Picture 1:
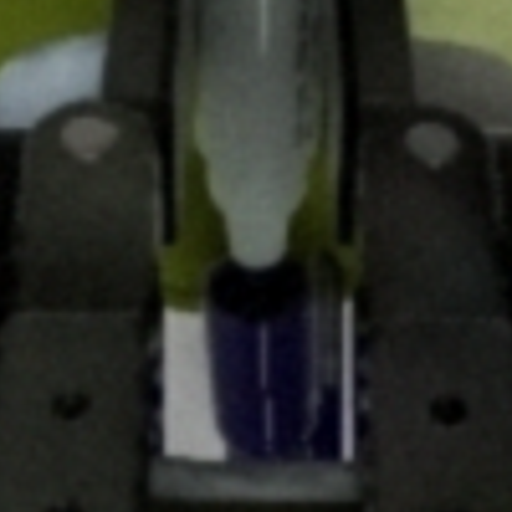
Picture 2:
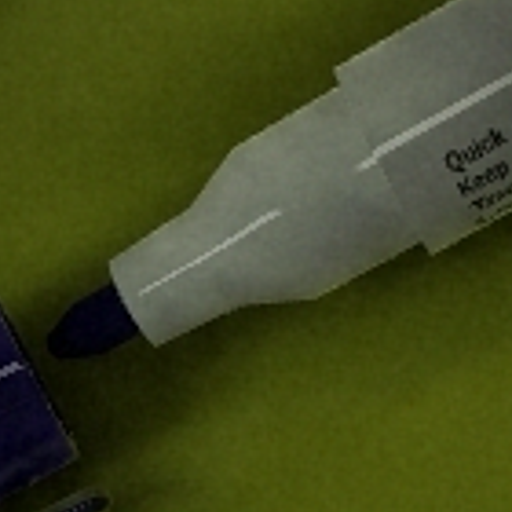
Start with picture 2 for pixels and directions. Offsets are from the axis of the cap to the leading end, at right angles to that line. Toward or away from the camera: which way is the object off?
Toward the camera

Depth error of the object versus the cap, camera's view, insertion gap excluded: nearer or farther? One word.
nearer

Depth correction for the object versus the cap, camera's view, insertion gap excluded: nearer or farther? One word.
farther

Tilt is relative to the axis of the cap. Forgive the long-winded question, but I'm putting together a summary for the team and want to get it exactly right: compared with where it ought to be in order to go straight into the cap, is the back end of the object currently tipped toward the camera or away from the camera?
Toward

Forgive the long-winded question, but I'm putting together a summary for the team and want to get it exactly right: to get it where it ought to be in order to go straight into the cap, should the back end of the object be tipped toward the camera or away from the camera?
Away

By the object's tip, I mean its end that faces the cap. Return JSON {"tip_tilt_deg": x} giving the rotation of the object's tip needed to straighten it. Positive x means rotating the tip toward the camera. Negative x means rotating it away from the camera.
{"tip_tilt_deg": 11}
